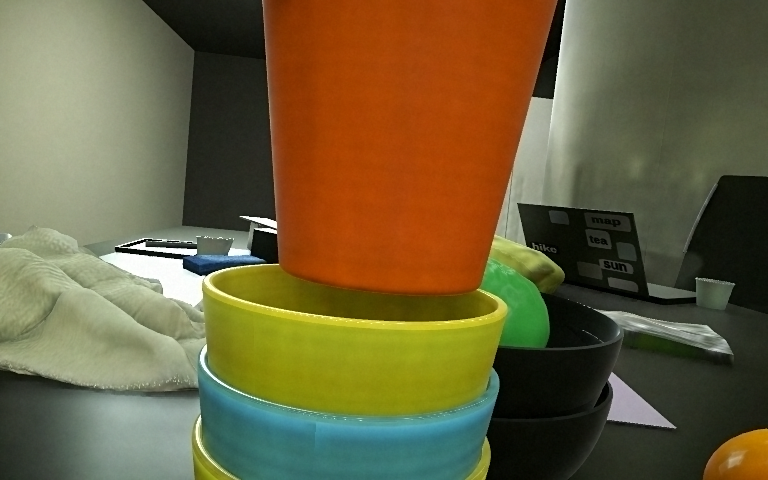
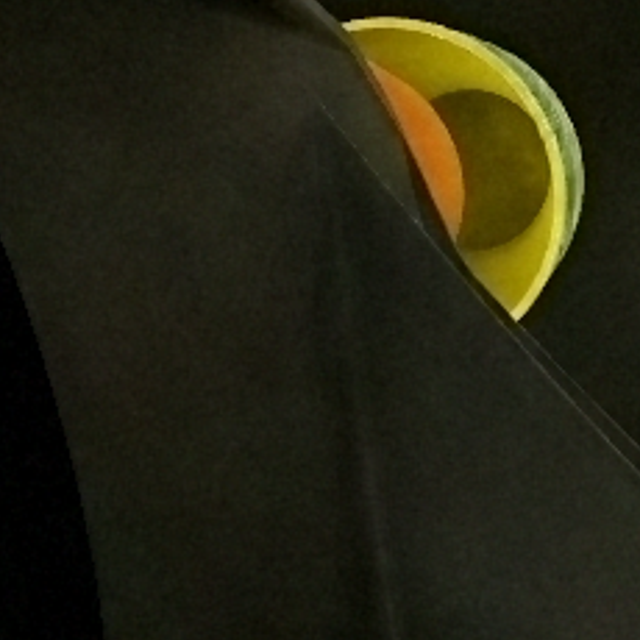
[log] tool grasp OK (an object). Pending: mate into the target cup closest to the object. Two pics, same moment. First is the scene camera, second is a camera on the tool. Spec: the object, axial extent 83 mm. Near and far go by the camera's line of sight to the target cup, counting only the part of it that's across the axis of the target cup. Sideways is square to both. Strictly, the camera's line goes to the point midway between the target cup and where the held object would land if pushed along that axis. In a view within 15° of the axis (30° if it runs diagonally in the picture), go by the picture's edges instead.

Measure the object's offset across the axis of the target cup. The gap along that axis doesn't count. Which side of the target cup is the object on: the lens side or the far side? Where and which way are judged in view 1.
the far side

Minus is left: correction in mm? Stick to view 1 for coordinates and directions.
-5.8 mm

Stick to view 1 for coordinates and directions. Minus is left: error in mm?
5.8 mm

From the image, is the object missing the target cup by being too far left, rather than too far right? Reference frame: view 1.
No
